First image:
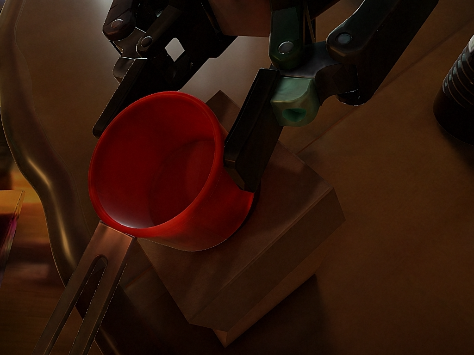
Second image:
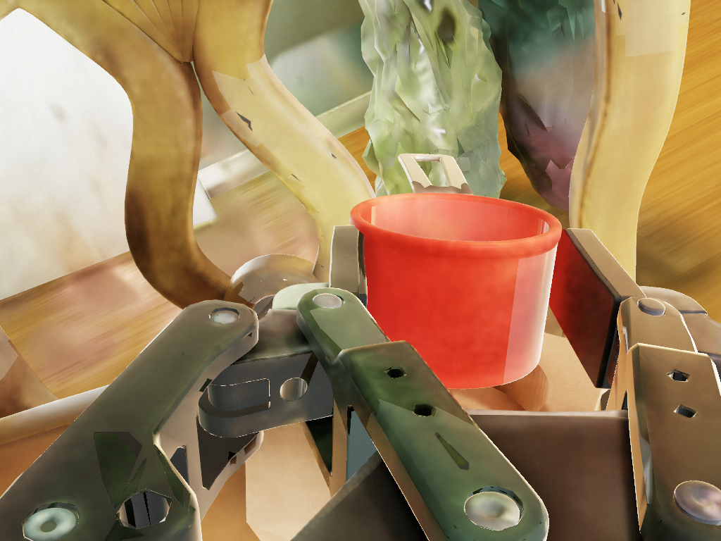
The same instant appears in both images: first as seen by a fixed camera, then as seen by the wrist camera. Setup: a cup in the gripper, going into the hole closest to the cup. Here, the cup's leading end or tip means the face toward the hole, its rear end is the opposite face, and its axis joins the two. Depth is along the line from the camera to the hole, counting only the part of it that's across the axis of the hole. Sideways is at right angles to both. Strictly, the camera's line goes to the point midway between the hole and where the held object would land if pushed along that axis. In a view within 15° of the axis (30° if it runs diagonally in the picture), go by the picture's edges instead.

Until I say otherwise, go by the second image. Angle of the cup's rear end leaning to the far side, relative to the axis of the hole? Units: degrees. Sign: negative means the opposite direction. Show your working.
If it were straight, the cup would be seen about 61° from end-on
It's seen about 66° from end-on
Its rear end leans 66 - 61 = 5° to the far side, so its leading end points to the near side
So: +5
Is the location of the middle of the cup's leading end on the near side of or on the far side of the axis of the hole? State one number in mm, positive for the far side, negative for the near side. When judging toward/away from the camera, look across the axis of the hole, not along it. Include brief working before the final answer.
The second image: leading end at x=444, y=345, hole at x=450, y=371
The first image: leading end at x=198, y=191, hole at x=204, y=190
Let g be the gap along the axis, d the offset away from the second image's camera, and s the offset to the right in the second image
s ≈ -2.4 mm
In the second image it looks 6.5 mm out along the axis: 0.86 g + 0.51 d = 6.5
In the first image it looks 1.7 mm across the axis (down is positive): 0.98 d + 0.19 s = 1.7
Solving: g = 6.3 mm, d = 2.2 mm
So: +2.2
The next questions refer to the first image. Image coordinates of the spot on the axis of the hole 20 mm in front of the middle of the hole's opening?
x=181, y=170
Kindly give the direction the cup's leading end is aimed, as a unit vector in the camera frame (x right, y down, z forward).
[0.37, 0.33, 0.87]
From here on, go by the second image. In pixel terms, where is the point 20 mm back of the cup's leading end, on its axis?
x=449, y=273
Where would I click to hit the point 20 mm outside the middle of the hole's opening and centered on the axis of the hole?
x=458, y=303
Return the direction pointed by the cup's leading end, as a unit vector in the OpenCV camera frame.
[-0.03, 0.95, 0.32]
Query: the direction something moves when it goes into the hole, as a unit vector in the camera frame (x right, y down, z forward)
[-0.05, 0.92, 0.40]
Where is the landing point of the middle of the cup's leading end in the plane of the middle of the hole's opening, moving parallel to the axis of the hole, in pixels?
x=441, y=366
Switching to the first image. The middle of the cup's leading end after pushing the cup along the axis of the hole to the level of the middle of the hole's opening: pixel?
x=205, y=197
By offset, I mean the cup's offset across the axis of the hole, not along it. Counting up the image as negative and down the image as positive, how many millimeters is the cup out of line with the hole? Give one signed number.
+1.7 mm
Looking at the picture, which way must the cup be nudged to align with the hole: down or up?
Up
